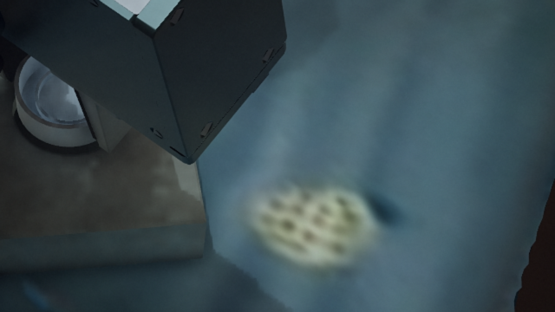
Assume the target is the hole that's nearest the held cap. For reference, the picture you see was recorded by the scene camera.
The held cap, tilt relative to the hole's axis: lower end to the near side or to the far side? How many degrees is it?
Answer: 7 degrees to the far side
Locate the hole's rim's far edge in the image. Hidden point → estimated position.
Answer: (70, 67)
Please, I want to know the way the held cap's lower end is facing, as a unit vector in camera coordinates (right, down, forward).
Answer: [-0.04, 0.50, 0.86]
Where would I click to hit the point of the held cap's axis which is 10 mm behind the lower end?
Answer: (69, 85)
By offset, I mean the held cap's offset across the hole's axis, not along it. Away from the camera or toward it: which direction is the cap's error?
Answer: Away from the camera.
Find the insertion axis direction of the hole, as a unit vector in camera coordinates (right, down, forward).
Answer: [-0.10, 0.60, 0.79]
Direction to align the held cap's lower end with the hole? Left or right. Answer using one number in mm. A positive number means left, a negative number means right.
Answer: +0.5
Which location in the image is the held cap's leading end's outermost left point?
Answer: (16, 102)
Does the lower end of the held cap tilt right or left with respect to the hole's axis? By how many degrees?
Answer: 4 degrees right
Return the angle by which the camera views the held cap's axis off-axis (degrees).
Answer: 32
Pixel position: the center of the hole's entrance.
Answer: (68, 110)
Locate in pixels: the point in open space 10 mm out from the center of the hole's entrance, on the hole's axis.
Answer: (69, 90)
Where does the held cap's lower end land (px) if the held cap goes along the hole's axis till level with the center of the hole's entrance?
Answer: (70, 108)
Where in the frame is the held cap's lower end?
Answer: (70, 102)
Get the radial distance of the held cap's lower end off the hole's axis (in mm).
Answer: 0.8
